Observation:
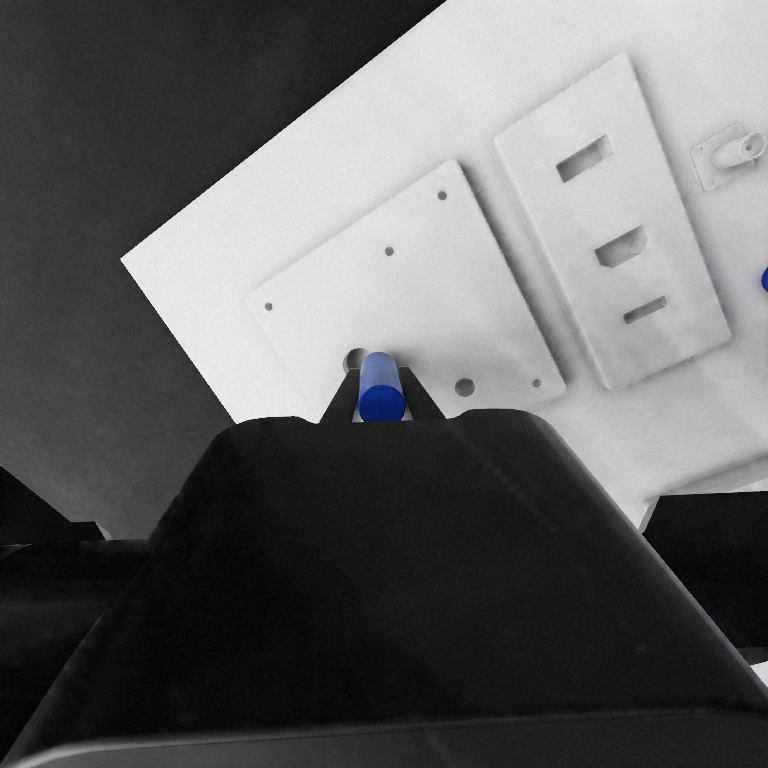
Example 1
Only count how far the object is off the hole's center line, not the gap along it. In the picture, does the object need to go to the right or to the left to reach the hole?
It needs to go to the left.
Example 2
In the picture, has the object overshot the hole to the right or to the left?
It has overshot to the right.
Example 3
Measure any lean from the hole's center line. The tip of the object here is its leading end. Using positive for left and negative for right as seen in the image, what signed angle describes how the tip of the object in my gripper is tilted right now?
10°
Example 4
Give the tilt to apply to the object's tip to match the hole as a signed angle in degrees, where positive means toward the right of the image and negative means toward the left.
+10°
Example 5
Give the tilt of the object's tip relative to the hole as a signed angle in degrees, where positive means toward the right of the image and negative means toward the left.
-10°
